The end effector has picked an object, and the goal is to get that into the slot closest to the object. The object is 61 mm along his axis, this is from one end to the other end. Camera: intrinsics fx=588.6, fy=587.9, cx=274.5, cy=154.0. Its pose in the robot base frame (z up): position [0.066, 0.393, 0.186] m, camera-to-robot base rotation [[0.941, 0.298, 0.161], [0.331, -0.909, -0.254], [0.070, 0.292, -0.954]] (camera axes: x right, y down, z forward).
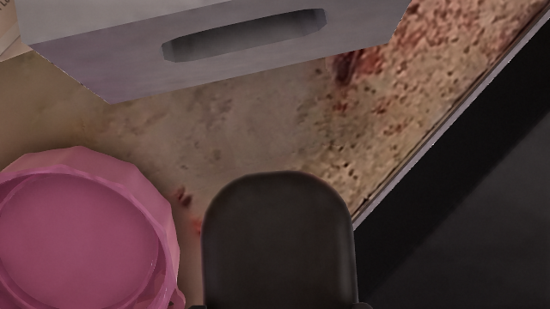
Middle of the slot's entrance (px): (244, 36)
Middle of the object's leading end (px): (273, 172)
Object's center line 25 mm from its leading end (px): (280, 304)
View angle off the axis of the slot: 71 deg
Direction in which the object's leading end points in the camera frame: [-0.06, -0.99, 0.12]
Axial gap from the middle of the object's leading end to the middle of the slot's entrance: 24 mm
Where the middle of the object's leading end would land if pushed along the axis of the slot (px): (246, 52)
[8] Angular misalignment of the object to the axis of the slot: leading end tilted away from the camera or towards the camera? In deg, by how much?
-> Towards, 1 deg
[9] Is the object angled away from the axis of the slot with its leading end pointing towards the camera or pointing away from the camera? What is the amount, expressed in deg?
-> Towards, 1 deg
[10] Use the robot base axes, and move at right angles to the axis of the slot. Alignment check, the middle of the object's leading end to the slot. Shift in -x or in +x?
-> -x
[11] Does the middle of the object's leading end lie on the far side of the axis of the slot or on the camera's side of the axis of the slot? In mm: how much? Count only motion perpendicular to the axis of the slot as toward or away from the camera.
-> Far side, 10 mm
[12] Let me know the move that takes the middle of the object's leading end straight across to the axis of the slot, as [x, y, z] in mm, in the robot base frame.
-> [-1.8, 3.7, 8.7]
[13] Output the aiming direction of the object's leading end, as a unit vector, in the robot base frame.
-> [-0.33, 0.85, -0.40]
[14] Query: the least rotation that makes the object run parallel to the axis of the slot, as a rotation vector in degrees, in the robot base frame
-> [-3, 3, 8]
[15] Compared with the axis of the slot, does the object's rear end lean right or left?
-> Left
